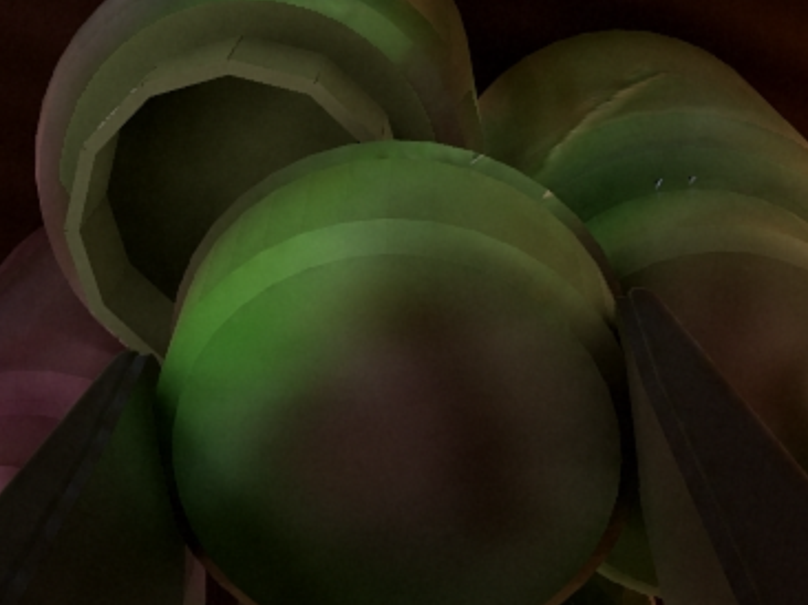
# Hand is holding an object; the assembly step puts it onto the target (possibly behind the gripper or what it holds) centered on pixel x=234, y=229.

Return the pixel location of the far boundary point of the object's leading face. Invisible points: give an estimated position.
(353, 551)
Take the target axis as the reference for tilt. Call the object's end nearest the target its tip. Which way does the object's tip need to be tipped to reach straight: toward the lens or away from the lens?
Away from the lens, by 6°.
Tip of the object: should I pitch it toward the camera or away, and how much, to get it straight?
Away, 6°
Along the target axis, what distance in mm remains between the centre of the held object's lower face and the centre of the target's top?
14.3 mm
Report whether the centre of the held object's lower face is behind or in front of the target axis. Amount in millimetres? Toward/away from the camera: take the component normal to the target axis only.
3.8 mm behind
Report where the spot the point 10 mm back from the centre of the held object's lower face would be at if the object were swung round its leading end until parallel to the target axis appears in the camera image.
(397, 401)
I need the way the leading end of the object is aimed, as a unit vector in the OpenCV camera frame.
[0.07, -0.33, 0.94]
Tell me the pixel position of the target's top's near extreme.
(266, 63)
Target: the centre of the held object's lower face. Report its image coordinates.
(398, 357)
